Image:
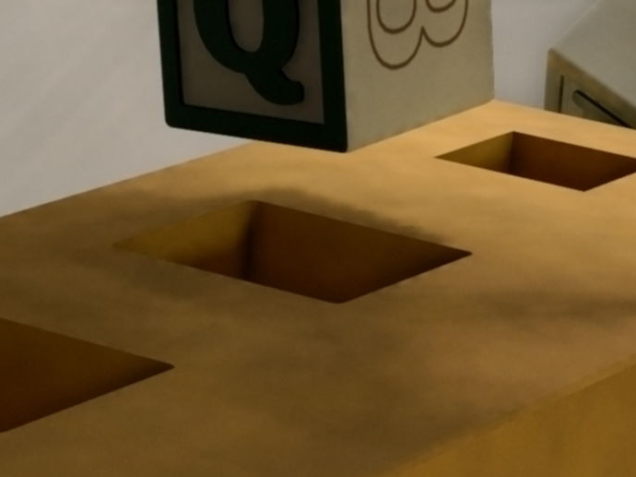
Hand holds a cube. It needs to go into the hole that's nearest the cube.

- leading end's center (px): (330, 115)
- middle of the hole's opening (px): (293, 249)
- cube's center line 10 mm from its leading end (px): (325, 37)
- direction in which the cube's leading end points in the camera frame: [0.07, 0.94, 0.32]
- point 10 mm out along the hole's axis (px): (300, 170)
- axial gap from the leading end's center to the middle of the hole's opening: 14 mm
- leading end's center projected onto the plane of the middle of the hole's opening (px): (320, 219)

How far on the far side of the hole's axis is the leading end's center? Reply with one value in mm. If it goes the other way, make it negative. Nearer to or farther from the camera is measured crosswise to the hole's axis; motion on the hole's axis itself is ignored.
+15

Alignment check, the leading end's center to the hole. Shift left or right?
left

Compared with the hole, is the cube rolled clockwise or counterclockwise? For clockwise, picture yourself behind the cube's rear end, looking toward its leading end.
clockwise

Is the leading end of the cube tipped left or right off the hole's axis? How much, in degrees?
8° right

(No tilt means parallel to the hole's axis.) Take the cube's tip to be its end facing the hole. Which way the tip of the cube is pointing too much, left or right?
It points too much to the right.

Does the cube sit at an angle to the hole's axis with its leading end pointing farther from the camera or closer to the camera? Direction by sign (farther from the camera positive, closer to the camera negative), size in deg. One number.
+1
